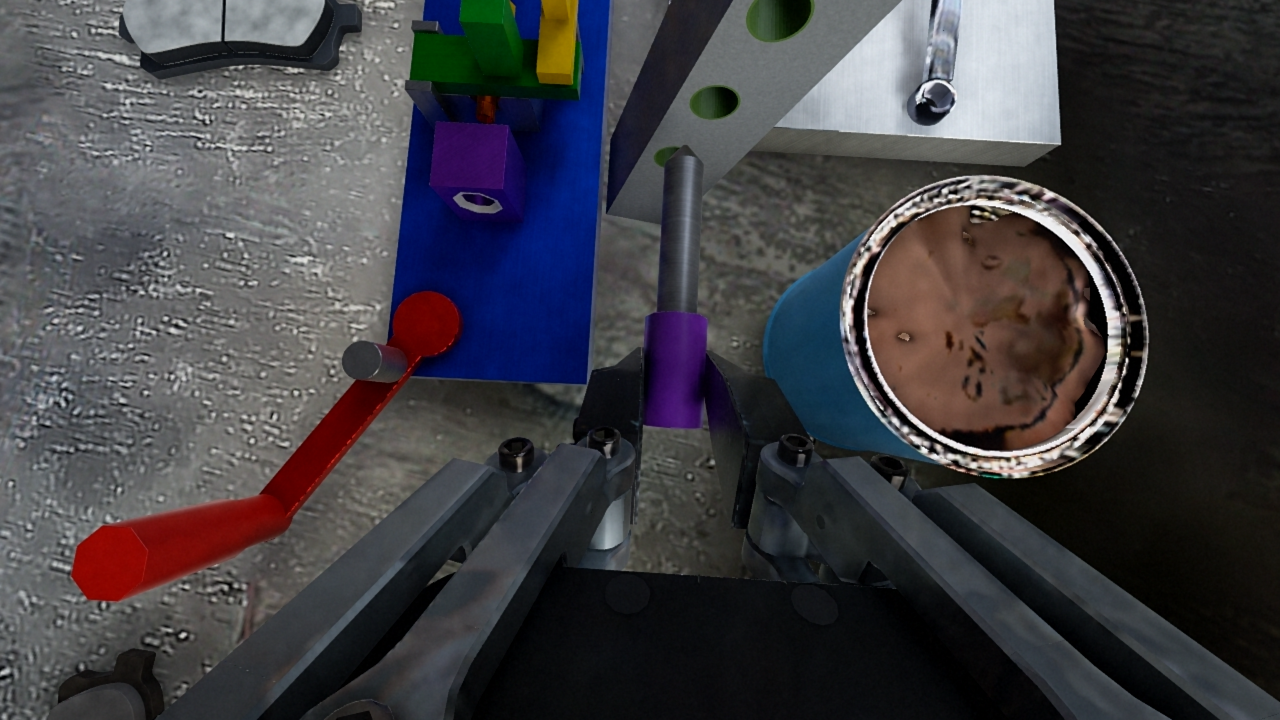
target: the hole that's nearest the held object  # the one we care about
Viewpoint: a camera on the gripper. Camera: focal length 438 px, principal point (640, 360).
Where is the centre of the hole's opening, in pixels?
(714, 103)
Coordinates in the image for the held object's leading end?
(685, 146)
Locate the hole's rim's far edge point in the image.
(713, 118)
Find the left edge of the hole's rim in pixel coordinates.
(691, 103)
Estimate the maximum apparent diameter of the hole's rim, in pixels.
47
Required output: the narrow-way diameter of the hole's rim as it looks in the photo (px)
31
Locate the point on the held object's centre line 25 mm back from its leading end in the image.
(681, 225)
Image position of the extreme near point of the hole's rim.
(716, 86)
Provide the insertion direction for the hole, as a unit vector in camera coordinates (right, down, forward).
[0.05, -0.99, 0.11]
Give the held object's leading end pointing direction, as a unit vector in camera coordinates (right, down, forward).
[0.06, -0.99, 0.09]
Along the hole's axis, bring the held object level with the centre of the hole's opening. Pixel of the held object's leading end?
(687, 94)
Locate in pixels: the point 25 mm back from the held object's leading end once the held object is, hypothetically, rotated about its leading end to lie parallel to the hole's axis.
(681, 225)
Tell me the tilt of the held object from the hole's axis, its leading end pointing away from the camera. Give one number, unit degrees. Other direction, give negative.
-1
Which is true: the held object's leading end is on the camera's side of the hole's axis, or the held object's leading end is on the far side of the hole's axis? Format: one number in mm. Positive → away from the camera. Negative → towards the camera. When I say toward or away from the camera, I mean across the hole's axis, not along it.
-4
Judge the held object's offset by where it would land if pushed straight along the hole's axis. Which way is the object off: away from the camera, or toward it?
toward
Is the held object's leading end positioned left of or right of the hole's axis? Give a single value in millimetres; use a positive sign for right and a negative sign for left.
-9
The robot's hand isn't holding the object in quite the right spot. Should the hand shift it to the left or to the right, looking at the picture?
It should shift it to the right.
